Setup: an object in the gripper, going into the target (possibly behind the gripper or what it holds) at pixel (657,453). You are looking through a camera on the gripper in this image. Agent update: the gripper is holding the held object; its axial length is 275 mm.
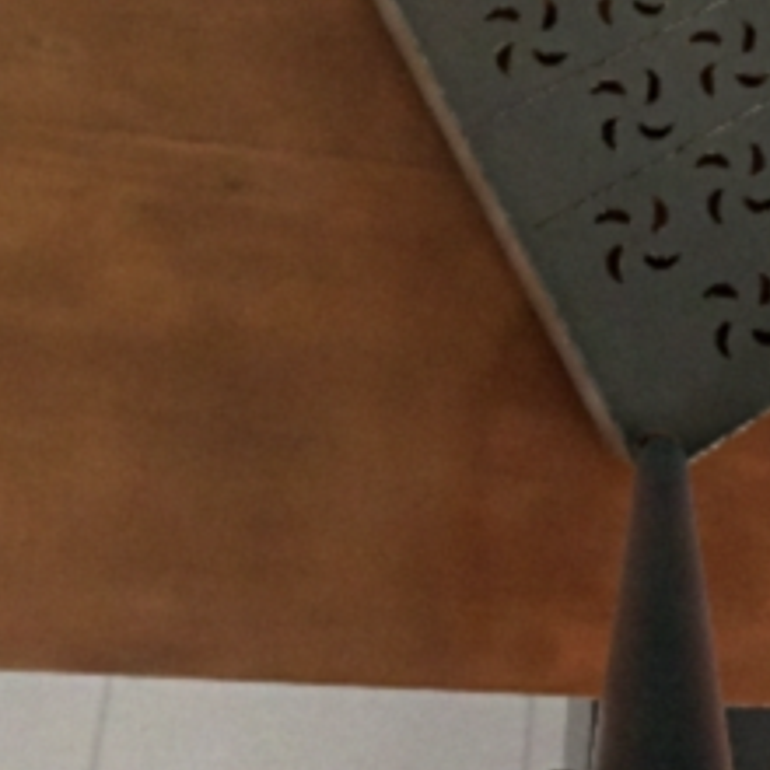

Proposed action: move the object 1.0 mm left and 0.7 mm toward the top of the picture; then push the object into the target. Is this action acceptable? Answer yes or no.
No. Swing the object's back end 9 degrees right, pivoting on its leading end. Then make that move, and guide it straight in.

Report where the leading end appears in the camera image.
[661, 457]

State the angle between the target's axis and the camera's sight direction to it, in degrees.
12 degrees

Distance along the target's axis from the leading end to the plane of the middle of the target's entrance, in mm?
Hard to tell when looking along the axis: probably 0 to 21 mm. A look from the side would settle it.

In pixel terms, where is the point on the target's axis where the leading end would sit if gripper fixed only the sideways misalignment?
[658, 454]

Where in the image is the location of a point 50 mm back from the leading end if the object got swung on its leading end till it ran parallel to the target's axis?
[691, 481]

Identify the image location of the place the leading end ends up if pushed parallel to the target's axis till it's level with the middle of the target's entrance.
[660, 455]
